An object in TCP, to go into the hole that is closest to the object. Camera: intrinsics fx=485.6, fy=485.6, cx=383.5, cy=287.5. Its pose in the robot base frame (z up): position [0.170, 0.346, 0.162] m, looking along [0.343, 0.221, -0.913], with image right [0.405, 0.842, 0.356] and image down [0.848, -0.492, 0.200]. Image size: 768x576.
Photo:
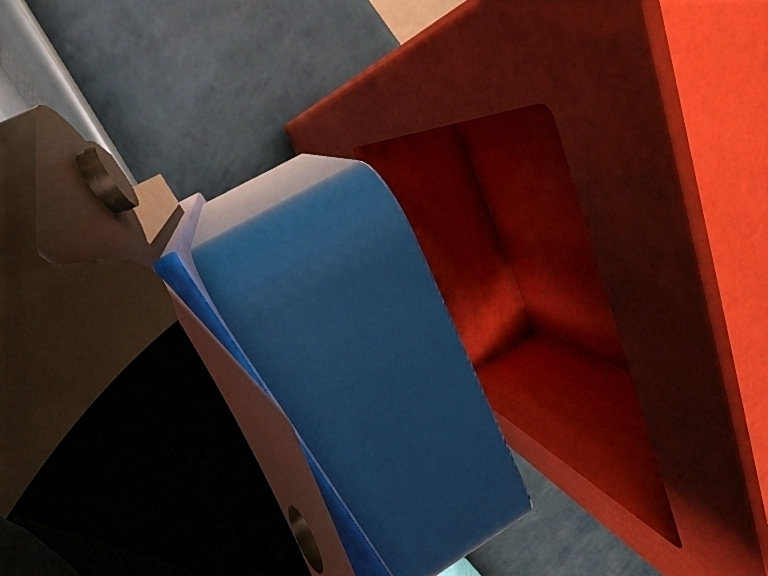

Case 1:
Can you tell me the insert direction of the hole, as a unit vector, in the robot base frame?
[0.00, 1.00, 0.00]
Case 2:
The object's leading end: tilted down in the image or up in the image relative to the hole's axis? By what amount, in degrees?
down, 1.0°
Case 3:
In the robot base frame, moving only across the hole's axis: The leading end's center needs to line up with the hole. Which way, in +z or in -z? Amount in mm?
+z, 6.9 mm
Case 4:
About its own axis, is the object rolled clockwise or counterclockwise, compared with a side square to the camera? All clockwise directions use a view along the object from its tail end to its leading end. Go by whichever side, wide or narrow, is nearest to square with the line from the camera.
clockwise
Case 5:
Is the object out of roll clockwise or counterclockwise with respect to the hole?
clockwise
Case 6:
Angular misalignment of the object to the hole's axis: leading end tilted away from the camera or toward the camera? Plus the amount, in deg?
toward, 4.4°
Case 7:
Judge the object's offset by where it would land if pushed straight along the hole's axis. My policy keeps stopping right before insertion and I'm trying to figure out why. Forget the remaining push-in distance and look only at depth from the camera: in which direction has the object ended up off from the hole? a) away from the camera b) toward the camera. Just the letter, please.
a
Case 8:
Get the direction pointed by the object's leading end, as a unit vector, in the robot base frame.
[-0.02, 1.00, 0.08]
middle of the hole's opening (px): (481, 307)
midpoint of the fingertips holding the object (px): (228, 393)
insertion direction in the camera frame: [0.84, -0.49, 0.22]
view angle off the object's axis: 81.2°
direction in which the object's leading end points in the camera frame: [0.86, -0.49, 0.14]
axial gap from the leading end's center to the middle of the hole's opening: 11.9 mm
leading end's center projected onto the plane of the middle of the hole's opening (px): (453, 276)
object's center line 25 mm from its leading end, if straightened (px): (278, 381)
